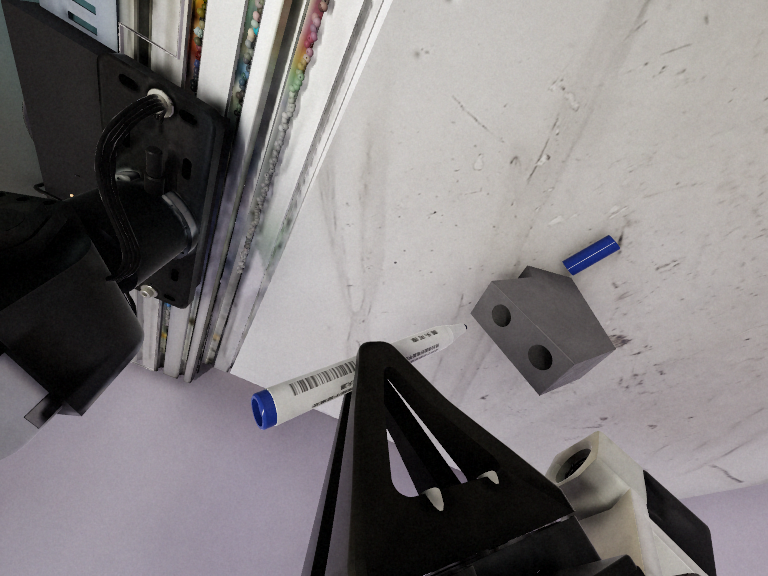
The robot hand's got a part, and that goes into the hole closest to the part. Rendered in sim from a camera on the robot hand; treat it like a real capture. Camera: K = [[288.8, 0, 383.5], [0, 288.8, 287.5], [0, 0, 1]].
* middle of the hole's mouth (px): (501, 315)
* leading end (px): (466, 326)
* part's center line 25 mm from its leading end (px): (442, 336)
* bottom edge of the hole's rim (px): (503, 326)
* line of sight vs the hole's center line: 39.5 degrees
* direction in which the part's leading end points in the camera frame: [0.74, -0.14, 0.66]
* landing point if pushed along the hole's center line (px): (499, 320)
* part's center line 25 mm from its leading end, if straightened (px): (435, 332)

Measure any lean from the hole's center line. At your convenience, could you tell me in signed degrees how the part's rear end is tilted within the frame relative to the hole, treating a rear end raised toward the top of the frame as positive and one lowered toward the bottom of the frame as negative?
-6.6°

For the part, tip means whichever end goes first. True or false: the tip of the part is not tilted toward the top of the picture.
False

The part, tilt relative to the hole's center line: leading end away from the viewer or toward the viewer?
away
